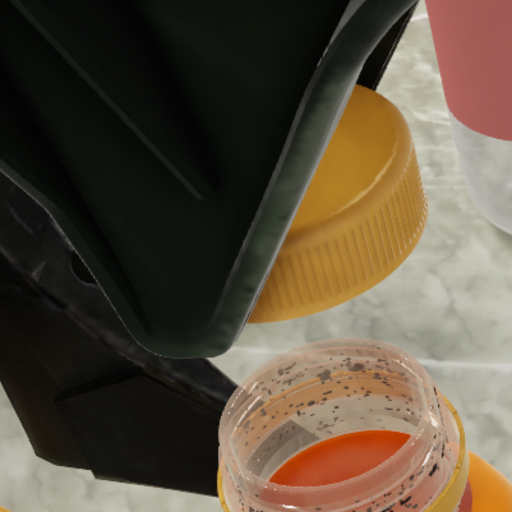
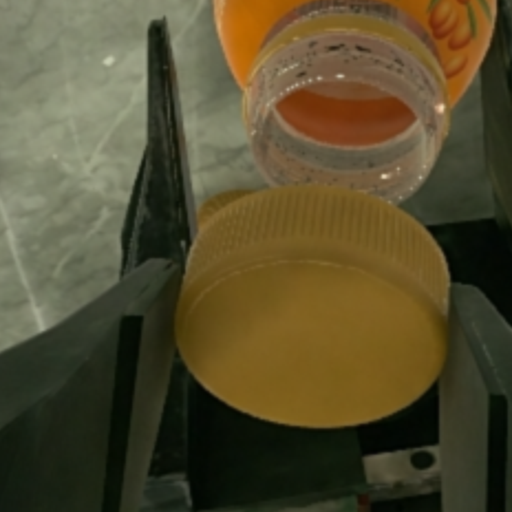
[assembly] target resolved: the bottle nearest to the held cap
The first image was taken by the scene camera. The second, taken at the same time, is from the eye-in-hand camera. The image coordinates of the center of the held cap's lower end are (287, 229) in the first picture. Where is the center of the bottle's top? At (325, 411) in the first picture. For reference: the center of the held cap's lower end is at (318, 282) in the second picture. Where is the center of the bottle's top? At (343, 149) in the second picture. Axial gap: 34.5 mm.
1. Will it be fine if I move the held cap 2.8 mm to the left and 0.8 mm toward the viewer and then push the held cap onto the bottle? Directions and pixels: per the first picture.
Yes. It's already straight, so go ahead.
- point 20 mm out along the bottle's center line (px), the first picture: (294, 315)
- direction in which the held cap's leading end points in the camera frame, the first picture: [0.19, 0.72, 0.66]
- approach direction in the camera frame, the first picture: [0.20, 0.72, 0.67]
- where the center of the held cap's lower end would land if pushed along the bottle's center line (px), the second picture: (332, 140)
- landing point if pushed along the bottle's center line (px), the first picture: (341, 402)
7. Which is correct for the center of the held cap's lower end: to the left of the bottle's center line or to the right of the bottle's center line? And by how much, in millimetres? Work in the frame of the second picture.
left, 2.2 mm
